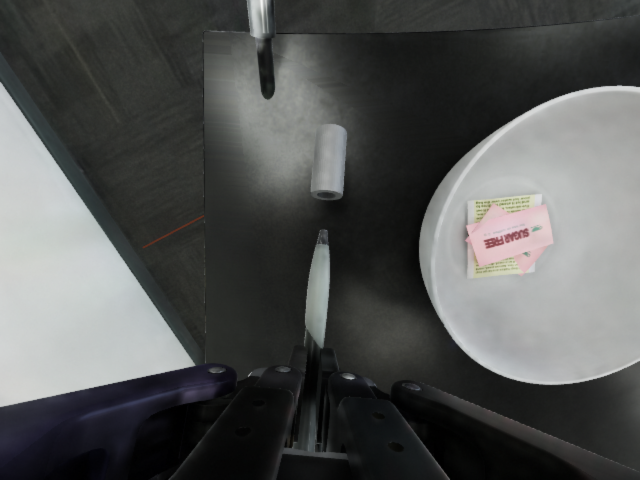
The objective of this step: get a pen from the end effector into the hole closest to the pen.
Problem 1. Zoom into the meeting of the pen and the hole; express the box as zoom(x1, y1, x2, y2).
zoom(240, 150, 400, 310)
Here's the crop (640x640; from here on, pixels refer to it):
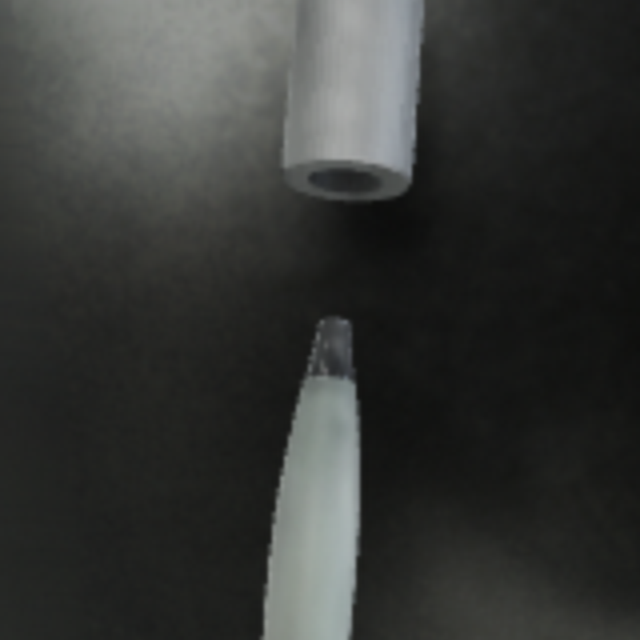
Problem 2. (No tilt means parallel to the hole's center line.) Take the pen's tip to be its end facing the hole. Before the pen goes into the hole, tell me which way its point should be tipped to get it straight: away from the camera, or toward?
Toward
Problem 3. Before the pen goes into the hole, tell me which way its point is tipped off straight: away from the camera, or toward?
Away
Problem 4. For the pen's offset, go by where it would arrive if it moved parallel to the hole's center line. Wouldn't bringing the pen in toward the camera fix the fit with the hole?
No
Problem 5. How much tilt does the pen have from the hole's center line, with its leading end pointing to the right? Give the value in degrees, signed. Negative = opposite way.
1
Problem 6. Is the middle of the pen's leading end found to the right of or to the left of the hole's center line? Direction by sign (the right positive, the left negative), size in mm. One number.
0
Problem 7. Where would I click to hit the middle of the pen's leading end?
(335, 321)
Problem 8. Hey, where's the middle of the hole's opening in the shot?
(346, 181)
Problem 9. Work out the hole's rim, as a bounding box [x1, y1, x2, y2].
[307, 168, 384, 193]
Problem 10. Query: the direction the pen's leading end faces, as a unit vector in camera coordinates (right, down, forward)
[0.09, -0.97, 0.24]
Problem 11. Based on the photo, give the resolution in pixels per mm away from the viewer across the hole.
2.2
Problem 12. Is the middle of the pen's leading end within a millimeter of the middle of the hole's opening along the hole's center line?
No
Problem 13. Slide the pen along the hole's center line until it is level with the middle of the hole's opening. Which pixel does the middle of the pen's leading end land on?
(347, 168)
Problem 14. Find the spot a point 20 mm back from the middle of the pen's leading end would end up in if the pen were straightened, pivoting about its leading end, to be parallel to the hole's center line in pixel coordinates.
(323, 472)
